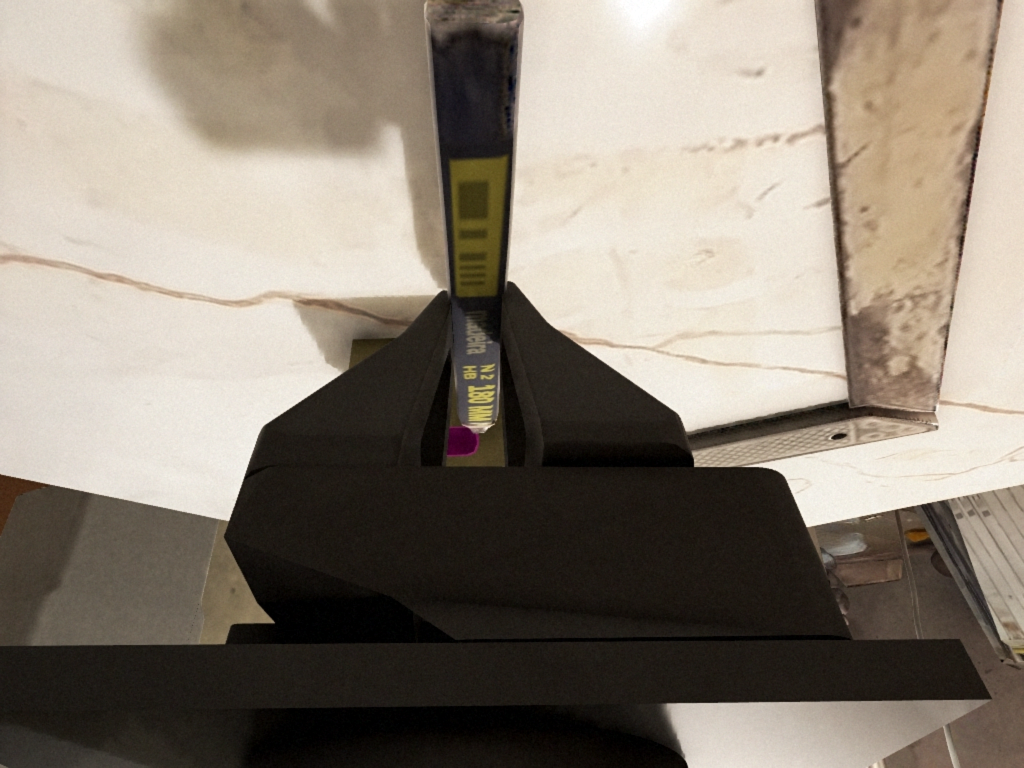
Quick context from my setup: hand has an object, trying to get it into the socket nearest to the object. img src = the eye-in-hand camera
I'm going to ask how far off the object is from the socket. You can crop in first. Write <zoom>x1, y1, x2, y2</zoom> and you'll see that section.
<zoom>400, 340, 560, 500</zoom>
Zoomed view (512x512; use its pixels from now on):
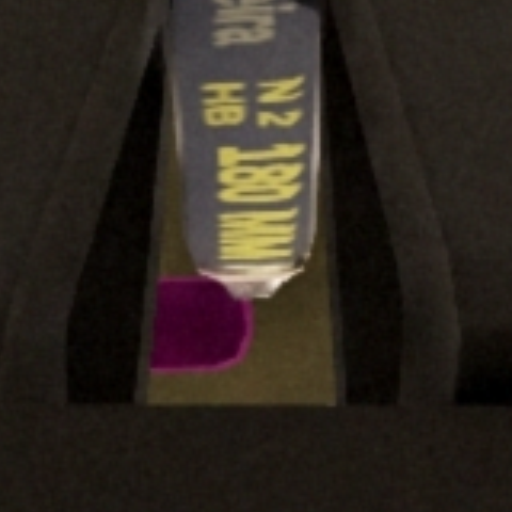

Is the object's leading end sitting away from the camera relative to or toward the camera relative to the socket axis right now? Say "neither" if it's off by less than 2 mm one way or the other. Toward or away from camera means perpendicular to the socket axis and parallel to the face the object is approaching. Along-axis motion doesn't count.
toward

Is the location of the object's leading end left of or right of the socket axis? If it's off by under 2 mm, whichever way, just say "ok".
right

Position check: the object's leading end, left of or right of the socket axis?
right

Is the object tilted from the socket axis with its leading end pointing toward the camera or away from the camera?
away

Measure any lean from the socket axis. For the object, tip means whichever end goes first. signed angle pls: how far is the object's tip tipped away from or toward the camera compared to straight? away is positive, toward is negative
+4°

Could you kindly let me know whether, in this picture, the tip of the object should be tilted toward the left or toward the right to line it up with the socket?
The tip should be tilted toward the right.
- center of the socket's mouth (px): (175, 323)
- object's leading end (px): (252, 293)
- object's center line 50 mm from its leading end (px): (250, 77)
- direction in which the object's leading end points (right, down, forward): [-0.05, 0.45, 0.89]
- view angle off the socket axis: 25 degrees
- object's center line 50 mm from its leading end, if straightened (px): (203, 55)
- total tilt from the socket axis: 5 degrees
